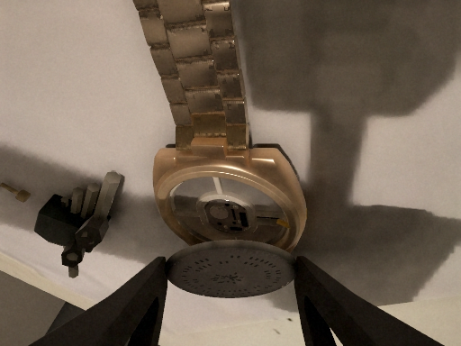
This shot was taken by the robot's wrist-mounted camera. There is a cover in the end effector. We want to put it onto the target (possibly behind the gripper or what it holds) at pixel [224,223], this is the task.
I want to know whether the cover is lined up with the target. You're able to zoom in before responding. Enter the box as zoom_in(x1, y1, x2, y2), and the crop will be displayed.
zoom_in(80, 86, 340, 346)
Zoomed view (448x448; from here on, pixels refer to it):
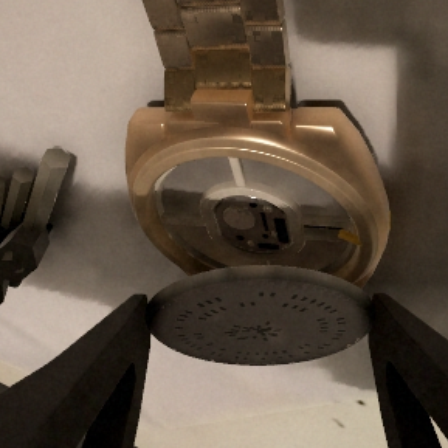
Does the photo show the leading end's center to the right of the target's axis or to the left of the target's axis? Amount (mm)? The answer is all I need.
right, 6.7 mm
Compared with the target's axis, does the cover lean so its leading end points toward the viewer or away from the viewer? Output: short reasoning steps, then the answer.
If it were straight, the cover would be seen about 64° from end-on
It's seen about 67° from end-on
Its back end leans 67 - 64 = 3° away from the viewer, so its leading end points toward the viewer
So: toward
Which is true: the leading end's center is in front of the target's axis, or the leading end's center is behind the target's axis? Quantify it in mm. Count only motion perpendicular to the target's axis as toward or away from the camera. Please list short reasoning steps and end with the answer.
Leading end at (260, 319), target at (249, 236)
Gap along the axis ≈ 6.3 mm
Pushed straight on, it lands at (265, 295)
Its miss has a component of 52.4 px away from the viewer
Scale that way ≈ 2.36 px/mm
Offset = 52.4 / 2.36 = 22.2 mm
So: behind, 22.2 mm
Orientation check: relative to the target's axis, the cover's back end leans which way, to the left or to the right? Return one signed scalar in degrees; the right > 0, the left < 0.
13
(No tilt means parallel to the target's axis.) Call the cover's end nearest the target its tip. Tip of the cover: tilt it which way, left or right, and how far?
13° to the right
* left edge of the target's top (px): (131, 206)
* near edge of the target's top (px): (266, 151)
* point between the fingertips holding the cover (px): (259, 314)
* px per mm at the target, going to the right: 4.8
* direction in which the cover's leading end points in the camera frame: [-0.01, -0.74, 0.67]
